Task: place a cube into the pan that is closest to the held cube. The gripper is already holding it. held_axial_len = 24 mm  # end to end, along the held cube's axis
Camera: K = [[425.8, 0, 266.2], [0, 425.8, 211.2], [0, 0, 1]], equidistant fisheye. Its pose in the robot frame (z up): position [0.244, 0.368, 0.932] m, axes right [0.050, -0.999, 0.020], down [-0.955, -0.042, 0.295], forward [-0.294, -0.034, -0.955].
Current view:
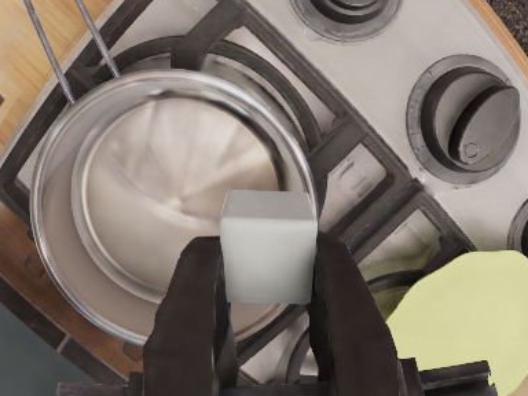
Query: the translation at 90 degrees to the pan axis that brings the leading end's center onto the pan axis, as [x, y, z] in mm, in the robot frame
[-2.6, 31.7, 0.0]

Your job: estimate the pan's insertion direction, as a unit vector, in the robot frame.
[0.00, 0.00, -1.00]

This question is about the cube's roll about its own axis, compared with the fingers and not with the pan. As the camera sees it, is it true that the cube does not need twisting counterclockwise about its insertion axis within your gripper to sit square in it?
No

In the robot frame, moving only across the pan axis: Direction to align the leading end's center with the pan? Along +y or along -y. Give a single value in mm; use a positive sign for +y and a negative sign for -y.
31.7

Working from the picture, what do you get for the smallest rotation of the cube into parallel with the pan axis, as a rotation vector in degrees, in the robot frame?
[0, 1, 0]

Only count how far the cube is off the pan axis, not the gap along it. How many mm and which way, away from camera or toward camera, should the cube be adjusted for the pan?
10.6 mm away from the camera.

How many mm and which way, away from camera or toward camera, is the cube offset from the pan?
10.6 mm toward the camera.

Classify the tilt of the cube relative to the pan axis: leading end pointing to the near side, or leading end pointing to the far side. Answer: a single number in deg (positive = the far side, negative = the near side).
-1.2

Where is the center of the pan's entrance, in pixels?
(165, 225)

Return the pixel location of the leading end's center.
(266, 228)

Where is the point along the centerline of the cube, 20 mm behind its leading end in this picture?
(268, 256)

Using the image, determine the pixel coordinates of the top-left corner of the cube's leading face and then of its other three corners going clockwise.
(227, 188), (309, 191), (303, 265), (226, 263)

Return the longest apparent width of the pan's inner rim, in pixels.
275 px

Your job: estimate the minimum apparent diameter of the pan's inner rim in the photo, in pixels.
257 px

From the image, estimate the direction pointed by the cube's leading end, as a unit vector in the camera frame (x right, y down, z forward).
[-0.02, -0.32, 0.95]

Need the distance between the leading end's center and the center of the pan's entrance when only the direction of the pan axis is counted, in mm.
5.9 mm

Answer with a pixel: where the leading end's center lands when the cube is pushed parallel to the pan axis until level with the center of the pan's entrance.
(266, 221)
